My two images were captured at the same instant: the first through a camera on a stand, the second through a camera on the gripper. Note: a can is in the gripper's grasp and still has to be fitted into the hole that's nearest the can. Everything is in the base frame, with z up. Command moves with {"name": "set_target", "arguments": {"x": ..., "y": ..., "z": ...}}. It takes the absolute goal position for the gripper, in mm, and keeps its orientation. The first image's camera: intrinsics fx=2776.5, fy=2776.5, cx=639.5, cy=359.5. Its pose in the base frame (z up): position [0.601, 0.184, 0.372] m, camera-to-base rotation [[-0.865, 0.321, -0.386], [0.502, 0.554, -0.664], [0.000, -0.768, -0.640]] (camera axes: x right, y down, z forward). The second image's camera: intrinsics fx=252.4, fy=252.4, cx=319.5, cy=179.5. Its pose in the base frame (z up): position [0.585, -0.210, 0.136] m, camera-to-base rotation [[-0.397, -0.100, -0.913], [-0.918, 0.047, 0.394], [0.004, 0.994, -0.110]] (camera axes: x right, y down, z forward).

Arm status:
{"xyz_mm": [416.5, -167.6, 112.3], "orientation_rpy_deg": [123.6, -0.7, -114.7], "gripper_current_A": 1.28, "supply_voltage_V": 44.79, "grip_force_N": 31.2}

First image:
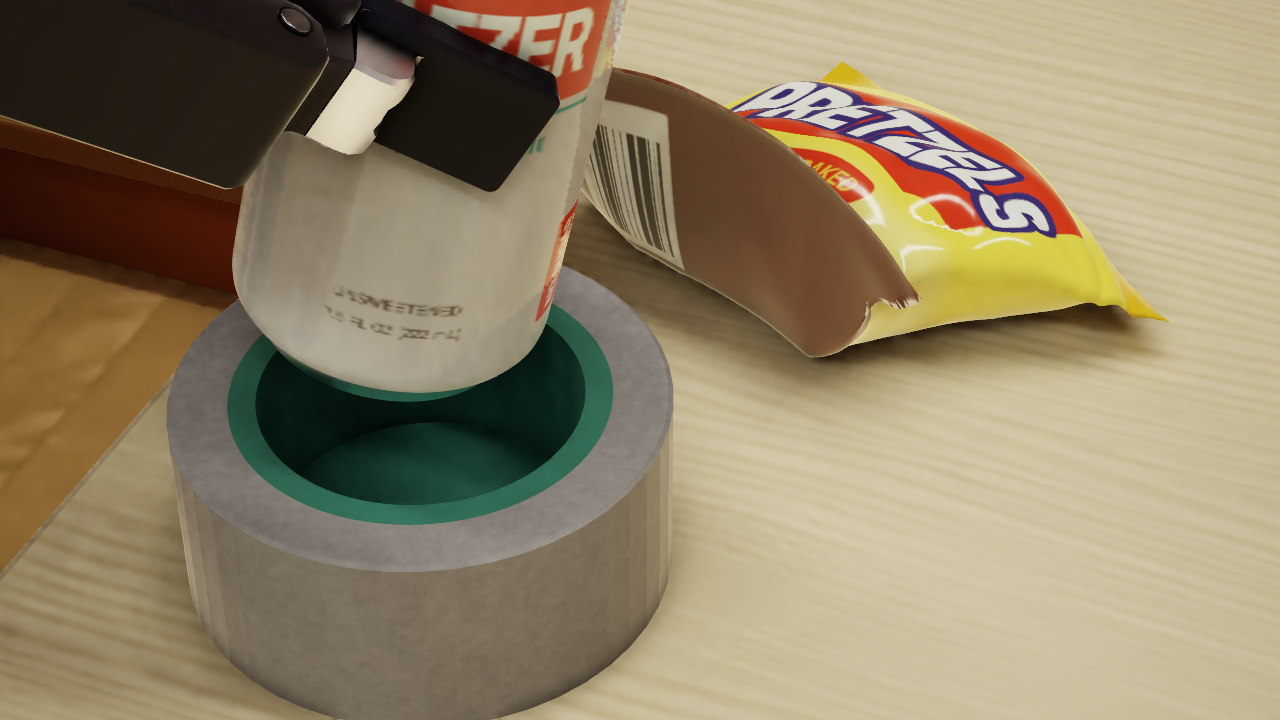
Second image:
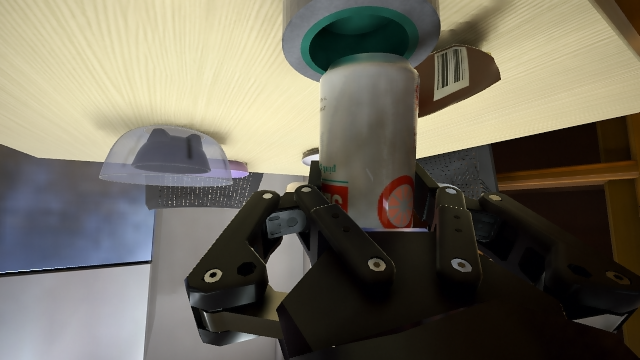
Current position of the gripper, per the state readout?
[416.5, -167.6, 112.3]

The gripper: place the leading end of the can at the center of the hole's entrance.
{"name": "set_target", "arguments": {"x": 413.3, "y": -160.6, "z": 98.6}}

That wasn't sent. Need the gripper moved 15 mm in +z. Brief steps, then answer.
Now at [416.5, -167.6, 112.3]
Move by [0.0, 0.0, 15.0]
x: 416.5 + 0.0 = 416.5
y: -167.6 + 0.0 = -167.6
z: 112.3 + 15.0 = 127.3
Answer: {"name": "set_target", "arguments": {"x": 416.5, "y": -167.6, "z": 127.3}}

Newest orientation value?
[123.6, -0.7, -114.7]
